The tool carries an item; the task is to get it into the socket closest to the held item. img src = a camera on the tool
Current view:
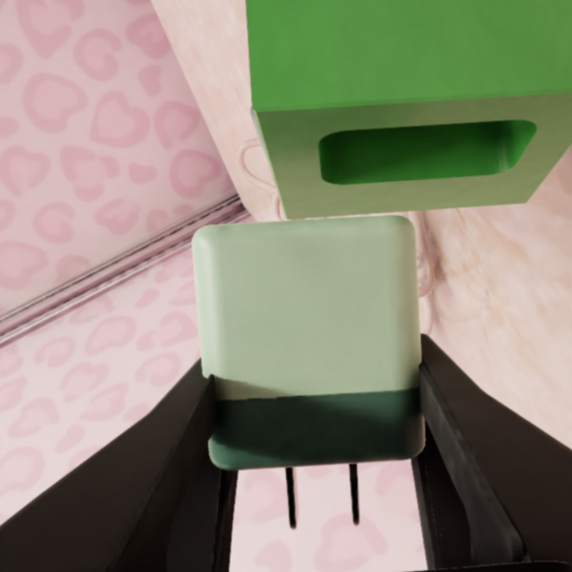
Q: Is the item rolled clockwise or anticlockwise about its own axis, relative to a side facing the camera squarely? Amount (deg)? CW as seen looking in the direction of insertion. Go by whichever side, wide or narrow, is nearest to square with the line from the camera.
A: Anticlockwise, 4°
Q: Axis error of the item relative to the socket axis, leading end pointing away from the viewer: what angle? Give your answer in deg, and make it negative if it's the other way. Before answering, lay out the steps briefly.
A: If it were straight, the item would be seen about 72° from end-on
It's seen about 87° from end-on
Its tail end leans 87 - 72 = 15° away from the viewer, so its leading end points toward the viewer
Final answer: -15
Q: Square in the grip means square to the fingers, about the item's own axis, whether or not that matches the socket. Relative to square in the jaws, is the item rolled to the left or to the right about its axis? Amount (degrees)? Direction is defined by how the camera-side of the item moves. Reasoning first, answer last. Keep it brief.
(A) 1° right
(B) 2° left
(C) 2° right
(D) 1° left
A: Across its leading end, its midline runs from (203, 227) to (408, 216)
Square in the fingers, that would run from (202, 227) to (408, 216)
So it's rolled about 2° to the left
Final answer: B
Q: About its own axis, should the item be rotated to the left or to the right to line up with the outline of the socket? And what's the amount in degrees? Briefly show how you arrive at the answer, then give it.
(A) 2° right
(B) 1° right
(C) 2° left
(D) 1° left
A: Across its leading end, its midline runs from (203, 227) to (408, 216)
Matched to the socket, that would run from (202, 227) to (408, 216)
So it's rolled about 2° to the left
Final answer: A
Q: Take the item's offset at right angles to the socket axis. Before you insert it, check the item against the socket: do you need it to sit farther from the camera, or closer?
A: Farther
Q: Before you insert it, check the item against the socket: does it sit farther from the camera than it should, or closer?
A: Closer
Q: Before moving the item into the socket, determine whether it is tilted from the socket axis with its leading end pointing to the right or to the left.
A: Right
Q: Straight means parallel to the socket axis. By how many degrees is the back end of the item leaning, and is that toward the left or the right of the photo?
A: 2°, toward the left.
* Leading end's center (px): (306, 222)
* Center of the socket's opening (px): (423, 155)
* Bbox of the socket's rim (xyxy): [316, 117, 544, 186]
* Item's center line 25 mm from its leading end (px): (314, 348)
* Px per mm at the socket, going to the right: 4.9
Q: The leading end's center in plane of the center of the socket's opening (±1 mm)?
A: No
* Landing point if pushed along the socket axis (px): (301, 157)
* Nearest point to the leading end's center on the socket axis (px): (429, 217)
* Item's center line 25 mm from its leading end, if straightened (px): (315, 348)
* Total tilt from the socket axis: 15°
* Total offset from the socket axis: 24.7 mm
